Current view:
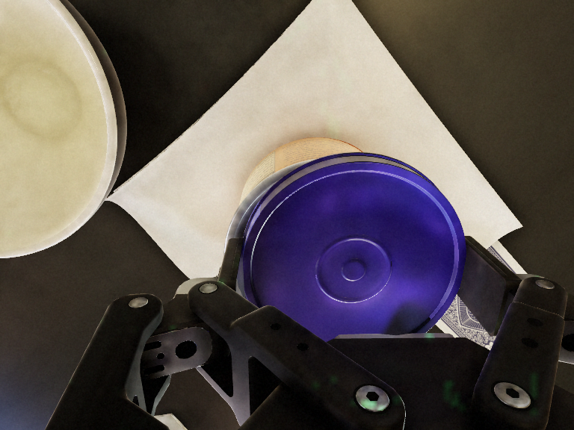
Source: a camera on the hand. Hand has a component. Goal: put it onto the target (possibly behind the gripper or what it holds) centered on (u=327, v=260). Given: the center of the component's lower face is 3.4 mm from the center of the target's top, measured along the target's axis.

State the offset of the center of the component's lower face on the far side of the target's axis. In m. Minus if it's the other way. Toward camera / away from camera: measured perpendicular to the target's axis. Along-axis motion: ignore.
0.000

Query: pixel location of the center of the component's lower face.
(348, 257)

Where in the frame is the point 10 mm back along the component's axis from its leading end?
(353, 269)

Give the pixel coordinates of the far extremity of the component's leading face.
(373, 339)

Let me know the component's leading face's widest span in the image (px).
216

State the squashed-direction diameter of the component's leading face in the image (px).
190

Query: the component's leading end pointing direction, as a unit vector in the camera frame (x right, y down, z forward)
[-0.03, -0.36, 0.93]

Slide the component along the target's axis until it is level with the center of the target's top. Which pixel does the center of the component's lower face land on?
(347, 253)

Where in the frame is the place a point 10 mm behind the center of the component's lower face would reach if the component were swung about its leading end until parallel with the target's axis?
(353, 269)

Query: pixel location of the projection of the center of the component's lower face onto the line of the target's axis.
(328, 264)

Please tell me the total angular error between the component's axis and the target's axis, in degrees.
0
